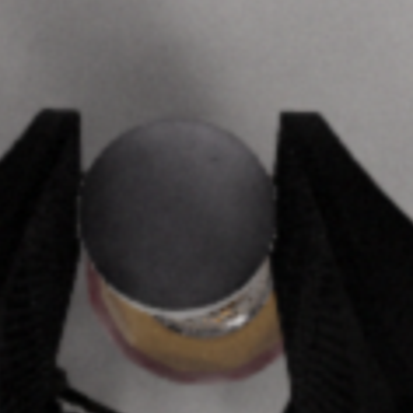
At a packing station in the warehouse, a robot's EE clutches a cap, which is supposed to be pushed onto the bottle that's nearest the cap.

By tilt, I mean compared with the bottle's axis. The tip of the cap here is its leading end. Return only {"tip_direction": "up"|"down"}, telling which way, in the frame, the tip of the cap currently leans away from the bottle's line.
{"tip_direction": "down"}

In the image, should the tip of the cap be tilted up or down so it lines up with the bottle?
up

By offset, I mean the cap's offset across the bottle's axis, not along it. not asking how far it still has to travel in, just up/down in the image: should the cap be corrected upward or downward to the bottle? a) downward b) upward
a

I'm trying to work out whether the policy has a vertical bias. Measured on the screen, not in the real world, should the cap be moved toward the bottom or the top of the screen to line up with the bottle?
Bottom

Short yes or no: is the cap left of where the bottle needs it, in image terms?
Yes

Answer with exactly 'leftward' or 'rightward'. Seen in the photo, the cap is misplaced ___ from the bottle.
leftward
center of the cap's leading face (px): (178, 226)
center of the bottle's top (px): (205, 264)
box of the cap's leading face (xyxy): [87, 139, 271, 317]
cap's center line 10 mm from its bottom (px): (177, 213)

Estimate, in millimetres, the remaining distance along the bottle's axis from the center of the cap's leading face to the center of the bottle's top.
Unclear when looking along the axis: probably 15 to 31 mm. A look from the side would help.
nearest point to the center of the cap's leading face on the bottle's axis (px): (206, 262)
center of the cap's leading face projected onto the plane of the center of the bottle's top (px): (182, 234)
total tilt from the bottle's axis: 8°
